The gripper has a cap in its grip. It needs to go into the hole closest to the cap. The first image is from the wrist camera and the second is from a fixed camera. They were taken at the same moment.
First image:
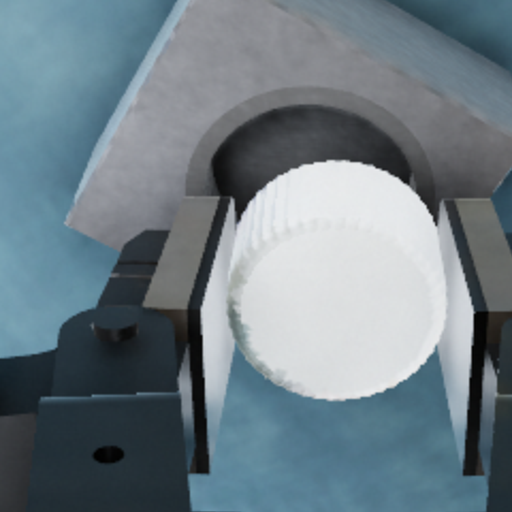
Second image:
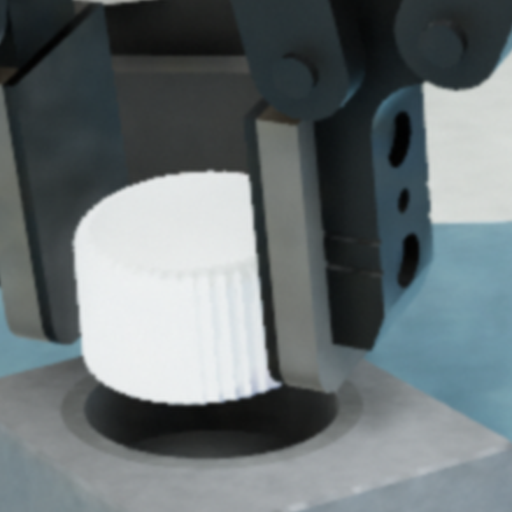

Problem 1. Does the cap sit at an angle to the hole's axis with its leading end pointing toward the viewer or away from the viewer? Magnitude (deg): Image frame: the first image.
away, 6.7°
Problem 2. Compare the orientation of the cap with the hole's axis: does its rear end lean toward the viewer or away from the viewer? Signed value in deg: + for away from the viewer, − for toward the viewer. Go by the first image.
-6.7
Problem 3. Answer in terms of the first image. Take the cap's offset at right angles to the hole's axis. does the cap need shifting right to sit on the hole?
no
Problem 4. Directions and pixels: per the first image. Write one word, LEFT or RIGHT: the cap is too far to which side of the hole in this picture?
RIGHT
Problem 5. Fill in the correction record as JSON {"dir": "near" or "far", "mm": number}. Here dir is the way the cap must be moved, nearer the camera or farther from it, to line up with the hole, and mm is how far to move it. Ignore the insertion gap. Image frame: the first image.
{"dir": "near", "mm": 6.2}
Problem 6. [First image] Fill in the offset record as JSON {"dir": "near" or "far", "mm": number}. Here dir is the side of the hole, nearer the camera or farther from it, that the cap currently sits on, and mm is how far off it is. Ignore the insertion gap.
{"dir": "far", "mm": 6.2}
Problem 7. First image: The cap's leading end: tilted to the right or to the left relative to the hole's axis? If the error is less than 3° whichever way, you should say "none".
none
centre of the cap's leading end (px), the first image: [336, 254]
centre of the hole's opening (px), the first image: [309, 199]
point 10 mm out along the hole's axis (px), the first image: [307, 237]
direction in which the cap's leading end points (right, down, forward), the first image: [-0.02, -0.33, 0.94]
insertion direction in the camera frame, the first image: [-0.01, -0.44, 0.90]
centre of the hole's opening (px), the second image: [211, 405]
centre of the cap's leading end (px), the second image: [205, 344]
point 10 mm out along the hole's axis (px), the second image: [209, 328]
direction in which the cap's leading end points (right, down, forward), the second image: [0.12, 0.86, 0.49]
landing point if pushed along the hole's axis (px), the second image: [205, 380]
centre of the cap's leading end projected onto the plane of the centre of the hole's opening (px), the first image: [336, 236]
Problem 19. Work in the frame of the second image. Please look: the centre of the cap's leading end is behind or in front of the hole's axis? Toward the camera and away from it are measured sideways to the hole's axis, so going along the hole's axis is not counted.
behind
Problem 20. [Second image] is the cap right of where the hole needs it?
no
